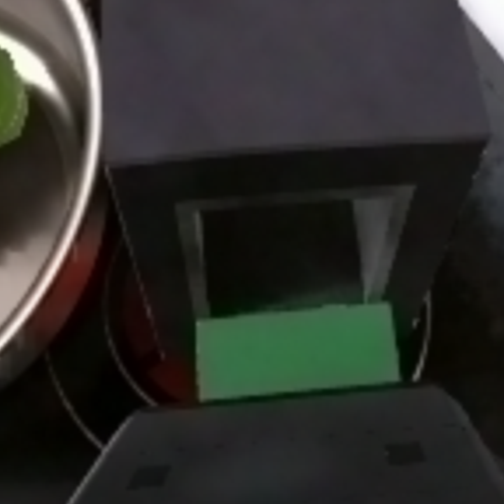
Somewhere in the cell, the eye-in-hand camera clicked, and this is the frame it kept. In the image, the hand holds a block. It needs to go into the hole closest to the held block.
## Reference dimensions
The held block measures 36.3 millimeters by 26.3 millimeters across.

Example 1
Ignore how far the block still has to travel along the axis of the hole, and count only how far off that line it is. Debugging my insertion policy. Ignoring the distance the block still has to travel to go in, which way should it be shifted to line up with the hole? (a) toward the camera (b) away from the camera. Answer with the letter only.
a
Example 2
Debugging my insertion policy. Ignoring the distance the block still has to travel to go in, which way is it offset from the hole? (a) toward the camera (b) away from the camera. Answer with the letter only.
b
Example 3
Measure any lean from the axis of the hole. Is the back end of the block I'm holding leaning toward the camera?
Yes.
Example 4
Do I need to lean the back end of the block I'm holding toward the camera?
No.
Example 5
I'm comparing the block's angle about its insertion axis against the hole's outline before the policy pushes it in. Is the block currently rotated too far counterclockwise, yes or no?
Yes.
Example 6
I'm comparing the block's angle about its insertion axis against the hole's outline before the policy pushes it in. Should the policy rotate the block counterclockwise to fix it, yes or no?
No.
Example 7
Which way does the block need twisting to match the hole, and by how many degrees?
Clockwise, 5°
